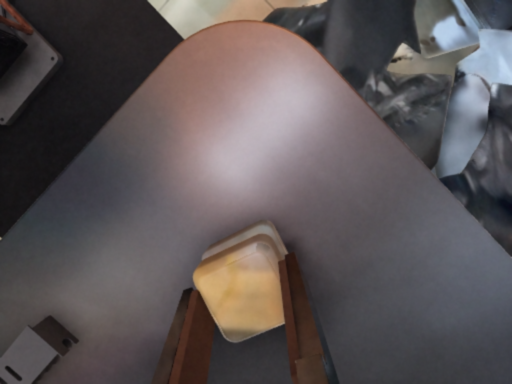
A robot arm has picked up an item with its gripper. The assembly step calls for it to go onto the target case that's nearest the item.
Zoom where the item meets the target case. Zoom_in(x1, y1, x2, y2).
zoom_in(180, 180, 370, 370)
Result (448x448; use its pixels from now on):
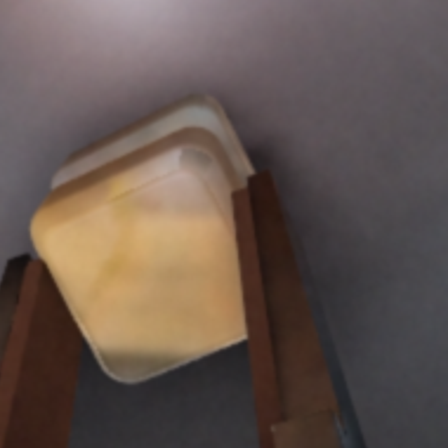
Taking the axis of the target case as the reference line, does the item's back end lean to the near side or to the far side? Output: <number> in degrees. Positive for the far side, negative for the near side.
2
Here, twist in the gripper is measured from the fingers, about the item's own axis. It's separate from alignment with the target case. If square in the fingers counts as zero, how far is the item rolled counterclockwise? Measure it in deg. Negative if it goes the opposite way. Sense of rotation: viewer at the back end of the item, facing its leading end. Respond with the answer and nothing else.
5
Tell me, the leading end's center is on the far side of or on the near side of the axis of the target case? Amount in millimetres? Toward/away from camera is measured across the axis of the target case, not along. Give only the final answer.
1.7 mm to the far side
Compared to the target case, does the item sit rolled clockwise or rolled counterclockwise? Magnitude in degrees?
0°
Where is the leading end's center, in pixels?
[165, 240]
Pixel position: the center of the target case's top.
[165, 228]
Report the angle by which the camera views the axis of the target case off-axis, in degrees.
23
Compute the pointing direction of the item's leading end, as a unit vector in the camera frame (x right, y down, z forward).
[0.10, -0.16, 0.98]
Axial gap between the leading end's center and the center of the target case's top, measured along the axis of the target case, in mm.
0.9 mm
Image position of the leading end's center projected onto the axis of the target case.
[164, 230]
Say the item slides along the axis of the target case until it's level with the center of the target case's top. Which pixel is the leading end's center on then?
[165, 238]
